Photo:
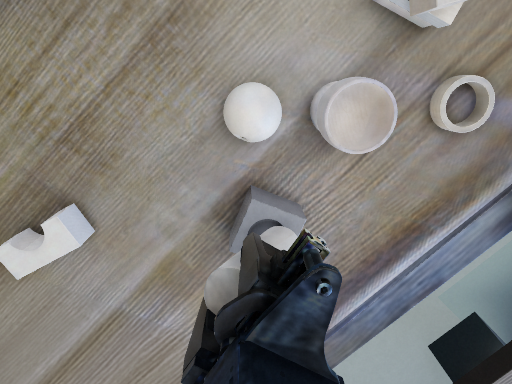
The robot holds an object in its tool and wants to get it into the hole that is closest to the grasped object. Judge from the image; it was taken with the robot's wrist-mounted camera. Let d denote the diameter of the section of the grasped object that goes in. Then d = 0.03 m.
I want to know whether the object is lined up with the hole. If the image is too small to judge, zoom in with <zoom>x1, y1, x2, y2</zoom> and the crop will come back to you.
<zoom>210, 160, 420, 370</zoom>
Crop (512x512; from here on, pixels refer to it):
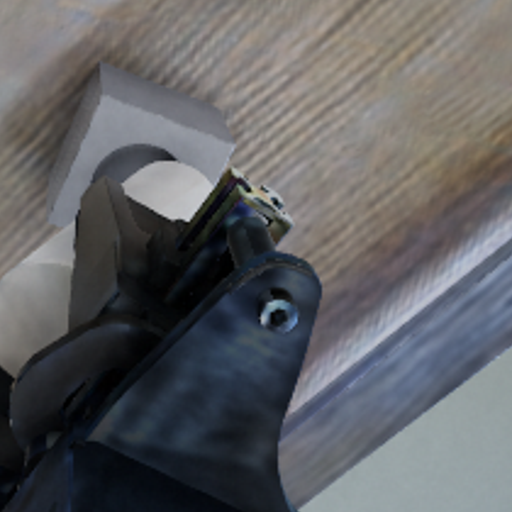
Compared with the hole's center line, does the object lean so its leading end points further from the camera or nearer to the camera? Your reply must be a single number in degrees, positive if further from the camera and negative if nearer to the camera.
16
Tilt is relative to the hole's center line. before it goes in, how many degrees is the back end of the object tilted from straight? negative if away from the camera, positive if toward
+16°
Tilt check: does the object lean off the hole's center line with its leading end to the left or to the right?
Right
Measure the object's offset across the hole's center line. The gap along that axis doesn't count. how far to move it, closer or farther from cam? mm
farther, 2.1 mm
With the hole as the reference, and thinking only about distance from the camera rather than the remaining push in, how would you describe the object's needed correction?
Further from the camera
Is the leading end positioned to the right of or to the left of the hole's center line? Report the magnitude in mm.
8.1 mm right
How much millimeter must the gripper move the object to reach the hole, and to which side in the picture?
8.1 mm to the left
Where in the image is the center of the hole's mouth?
(139, 188)
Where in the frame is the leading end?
(170, 211)
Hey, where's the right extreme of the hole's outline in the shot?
(186, 179)
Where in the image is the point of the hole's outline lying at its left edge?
(91, 198)
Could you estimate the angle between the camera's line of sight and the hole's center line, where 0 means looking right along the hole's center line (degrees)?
27
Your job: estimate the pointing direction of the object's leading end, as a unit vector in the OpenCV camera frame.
[0.30, -0.11, 0.95]
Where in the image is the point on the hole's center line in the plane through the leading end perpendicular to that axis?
(144, 222)
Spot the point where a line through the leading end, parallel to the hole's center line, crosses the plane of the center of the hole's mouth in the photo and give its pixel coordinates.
(162, 177)
